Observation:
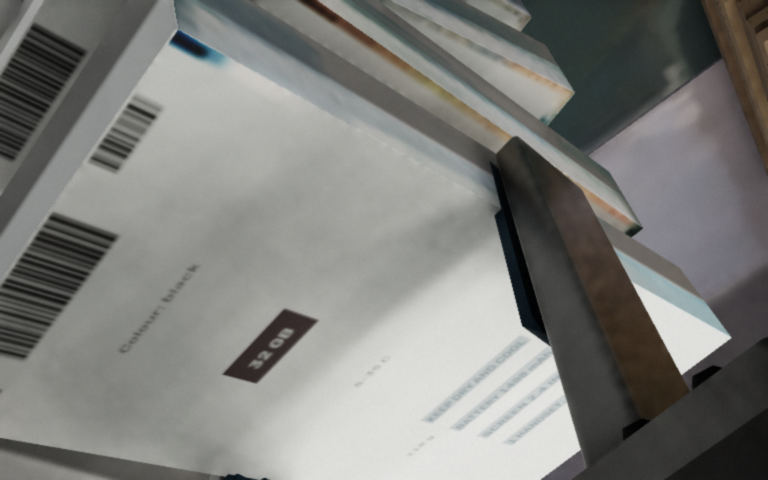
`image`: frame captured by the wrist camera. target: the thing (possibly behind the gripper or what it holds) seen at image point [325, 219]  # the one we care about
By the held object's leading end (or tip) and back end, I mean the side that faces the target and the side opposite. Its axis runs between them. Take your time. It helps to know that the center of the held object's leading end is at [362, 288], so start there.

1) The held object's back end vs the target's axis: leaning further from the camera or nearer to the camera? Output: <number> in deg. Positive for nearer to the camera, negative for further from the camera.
-1

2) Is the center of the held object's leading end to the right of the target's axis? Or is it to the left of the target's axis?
Right

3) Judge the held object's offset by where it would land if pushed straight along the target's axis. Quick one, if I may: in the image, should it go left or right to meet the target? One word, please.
left

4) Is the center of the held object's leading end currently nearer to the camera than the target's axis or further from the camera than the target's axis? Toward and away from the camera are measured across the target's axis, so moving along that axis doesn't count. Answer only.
Further

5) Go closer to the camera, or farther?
Closer.

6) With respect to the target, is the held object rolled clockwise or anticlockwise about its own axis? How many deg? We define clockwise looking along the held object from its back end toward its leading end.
0°

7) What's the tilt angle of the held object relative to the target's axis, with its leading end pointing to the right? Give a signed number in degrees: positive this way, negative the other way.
-5

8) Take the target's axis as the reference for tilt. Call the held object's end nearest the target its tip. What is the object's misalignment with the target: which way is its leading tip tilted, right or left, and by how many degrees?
Left, 5 degrees

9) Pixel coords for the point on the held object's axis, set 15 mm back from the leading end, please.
[379, 338]

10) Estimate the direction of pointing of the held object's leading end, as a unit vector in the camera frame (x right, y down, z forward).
[-0.27, -0.68, 0.68]

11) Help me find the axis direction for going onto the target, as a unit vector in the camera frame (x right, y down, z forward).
[-0.19, -0.69, 0.70]

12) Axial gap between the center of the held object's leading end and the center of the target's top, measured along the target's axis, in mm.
20.4 mm

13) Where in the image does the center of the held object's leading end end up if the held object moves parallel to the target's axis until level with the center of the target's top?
[348, 227]

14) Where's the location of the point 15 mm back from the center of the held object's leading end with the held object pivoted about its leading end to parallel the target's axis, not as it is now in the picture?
[374, 339]

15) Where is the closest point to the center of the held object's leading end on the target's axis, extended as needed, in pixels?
[338, 280]
